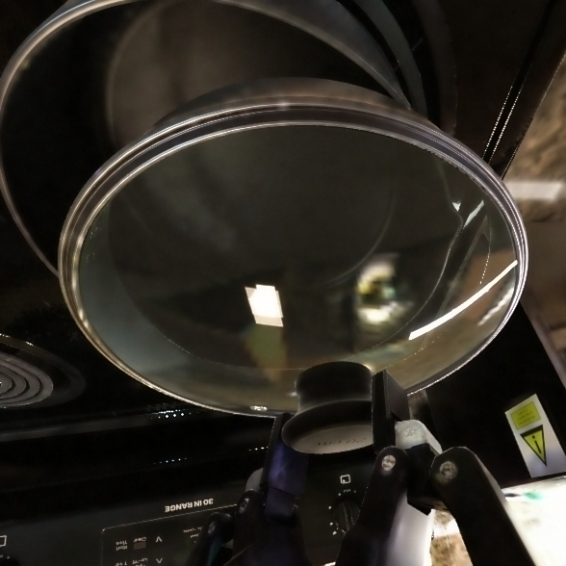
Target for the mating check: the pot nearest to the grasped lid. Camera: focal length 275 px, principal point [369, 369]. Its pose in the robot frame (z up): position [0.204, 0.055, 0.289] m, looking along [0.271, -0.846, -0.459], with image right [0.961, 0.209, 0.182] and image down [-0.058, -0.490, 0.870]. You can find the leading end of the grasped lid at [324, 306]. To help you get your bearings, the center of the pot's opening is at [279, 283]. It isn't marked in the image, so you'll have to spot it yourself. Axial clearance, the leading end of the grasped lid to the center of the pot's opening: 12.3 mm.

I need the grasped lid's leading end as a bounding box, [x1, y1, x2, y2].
[105, 79, 490, 381]
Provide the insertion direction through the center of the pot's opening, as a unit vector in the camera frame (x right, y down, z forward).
[-0.18, -0.87, 0.46]
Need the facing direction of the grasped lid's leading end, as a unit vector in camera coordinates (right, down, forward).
[-0.17, -0.87, 0.47]
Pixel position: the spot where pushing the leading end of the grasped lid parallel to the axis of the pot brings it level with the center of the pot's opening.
[322, 291]
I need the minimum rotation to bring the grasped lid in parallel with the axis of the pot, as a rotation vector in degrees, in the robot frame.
[1, 1, 0]
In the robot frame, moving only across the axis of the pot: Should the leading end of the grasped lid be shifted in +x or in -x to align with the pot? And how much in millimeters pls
25.3 mm -x
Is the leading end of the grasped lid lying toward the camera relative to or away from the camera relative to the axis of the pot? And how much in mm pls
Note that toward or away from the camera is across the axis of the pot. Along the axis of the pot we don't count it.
7.5 mm away
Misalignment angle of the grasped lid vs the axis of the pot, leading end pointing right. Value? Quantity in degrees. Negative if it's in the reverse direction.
0.6
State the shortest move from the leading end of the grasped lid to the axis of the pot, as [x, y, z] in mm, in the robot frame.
[-25.3, 5.7, 0.0]
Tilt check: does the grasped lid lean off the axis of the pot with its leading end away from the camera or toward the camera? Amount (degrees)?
0.6° away
